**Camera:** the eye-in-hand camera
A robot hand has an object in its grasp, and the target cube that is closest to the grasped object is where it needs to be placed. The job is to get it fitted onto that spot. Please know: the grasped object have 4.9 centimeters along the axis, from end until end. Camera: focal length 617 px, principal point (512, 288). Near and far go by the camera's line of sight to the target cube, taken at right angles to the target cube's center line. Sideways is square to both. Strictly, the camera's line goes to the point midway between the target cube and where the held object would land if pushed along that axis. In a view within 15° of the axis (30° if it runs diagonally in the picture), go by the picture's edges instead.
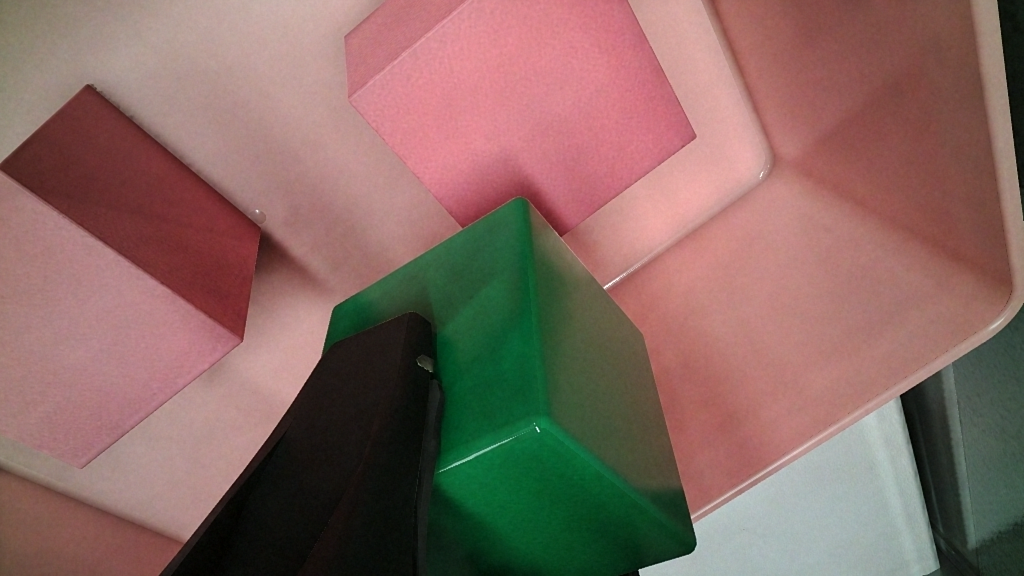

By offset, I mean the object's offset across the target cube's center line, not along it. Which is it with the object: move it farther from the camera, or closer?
Move it closer to the camera, 22.0 mm.
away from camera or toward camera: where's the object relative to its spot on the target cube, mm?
away from camera, 22.0 mm
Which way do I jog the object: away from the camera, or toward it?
toward
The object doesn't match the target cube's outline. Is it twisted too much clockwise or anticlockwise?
anticlockwise
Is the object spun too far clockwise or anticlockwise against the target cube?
anticlockwise
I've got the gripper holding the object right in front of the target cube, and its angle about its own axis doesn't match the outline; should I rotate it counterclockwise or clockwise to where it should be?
Rotate it 1.8° clockwise.
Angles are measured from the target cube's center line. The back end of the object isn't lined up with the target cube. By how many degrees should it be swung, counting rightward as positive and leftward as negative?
+14.8°
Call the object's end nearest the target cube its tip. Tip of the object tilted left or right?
Right
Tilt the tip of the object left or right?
Left
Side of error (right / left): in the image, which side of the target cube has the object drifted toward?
Left
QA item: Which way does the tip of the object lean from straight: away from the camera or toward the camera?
The tip leans 3.7° toward the camera.
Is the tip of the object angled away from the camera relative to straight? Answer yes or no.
no
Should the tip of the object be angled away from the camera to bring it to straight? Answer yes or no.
yes
